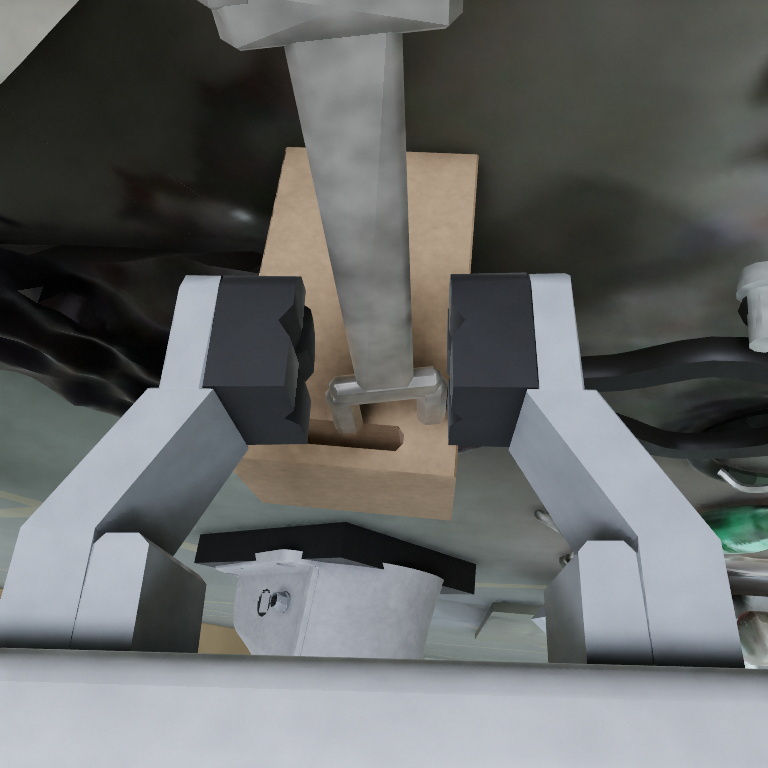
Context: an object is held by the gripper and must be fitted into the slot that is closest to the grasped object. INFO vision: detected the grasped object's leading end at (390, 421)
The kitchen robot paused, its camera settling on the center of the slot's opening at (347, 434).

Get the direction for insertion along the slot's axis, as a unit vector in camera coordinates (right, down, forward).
[0.06, 0.40, 0.91]

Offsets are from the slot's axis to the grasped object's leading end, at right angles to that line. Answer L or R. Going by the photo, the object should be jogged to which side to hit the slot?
L

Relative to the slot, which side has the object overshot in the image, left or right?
Right

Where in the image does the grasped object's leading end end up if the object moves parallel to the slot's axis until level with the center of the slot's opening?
(391, 427)

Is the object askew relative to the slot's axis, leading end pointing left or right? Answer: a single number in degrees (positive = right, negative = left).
-0.8

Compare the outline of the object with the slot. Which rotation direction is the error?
Counterclockwise

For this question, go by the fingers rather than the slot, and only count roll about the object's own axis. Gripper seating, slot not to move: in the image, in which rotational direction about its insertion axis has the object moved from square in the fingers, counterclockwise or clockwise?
Counterclockwise

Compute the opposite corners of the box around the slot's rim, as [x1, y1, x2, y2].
[289, 417, 404, 451]
